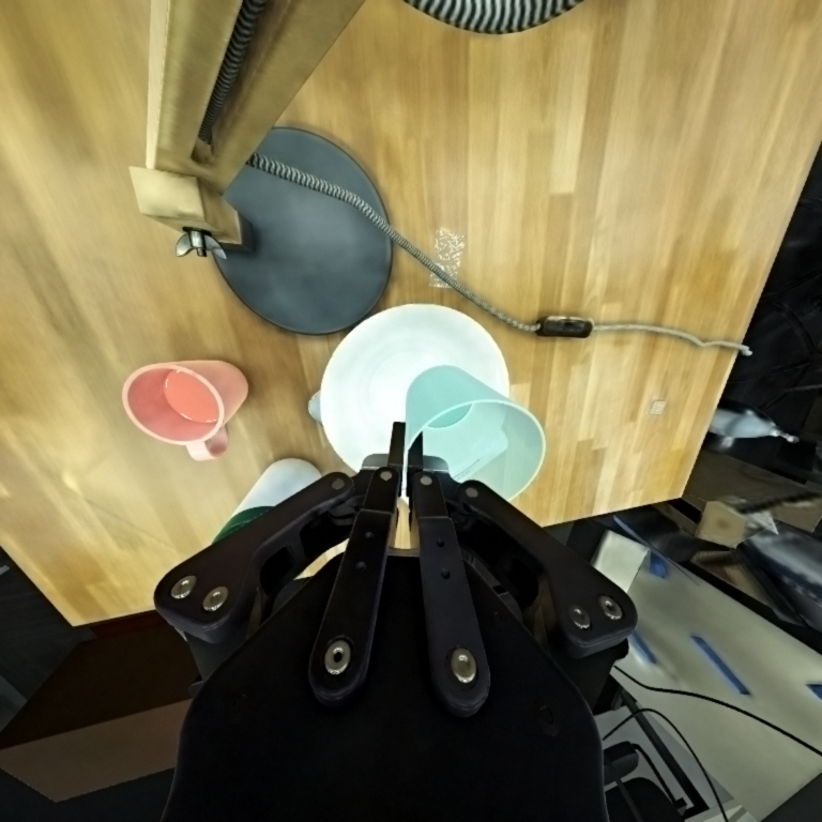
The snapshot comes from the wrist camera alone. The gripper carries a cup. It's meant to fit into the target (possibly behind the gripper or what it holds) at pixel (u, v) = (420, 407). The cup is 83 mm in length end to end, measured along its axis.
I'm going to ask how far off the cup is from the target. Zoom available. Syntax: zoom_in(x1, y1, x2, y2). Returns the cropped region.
zoom_in(160, 170, 570, 580)
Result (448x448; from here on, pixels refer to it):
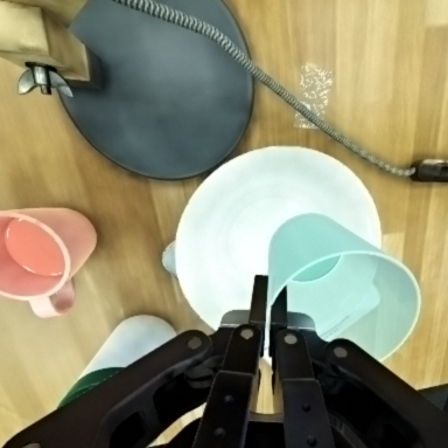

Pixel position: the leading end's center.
x=306, y=249

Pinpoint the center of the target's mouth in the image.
x=284, y=259

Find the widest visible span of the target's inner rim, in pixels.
204

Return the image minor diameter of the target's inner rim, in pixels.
188

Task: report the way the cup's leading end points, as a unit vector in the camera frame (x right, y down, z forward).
[-0.12, -0.47, 0.88]

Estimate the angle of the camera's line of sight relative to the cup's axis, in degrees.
28.7

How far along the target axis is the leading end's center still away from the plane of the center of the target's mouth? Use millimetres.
4.5 mm

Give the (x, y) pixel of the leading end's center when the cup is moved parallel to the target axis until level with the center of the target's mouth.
x=304, y=247

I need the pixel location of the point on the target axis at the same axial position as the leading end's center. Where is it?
x=285, y=261

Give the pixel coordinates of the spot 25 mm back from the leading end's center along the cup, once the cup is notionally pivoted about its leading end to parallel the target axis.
x=317, y=260

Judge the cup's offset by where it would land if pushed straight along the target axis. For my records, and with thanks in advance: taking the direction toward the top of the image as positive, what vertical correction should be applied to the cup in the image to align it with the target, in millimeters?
-8.4 mm

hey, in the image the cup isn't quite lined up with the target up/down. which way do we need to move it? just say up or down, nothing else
down

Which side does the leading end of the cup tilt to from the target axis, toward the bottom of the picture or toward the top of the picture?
Up

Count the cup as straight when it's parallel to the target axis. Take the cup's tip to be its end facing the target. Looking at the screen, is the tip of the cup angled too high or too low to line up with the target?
Too high

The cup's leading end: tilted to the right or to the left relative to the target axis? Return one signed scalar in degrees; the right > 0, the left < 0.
+3.3
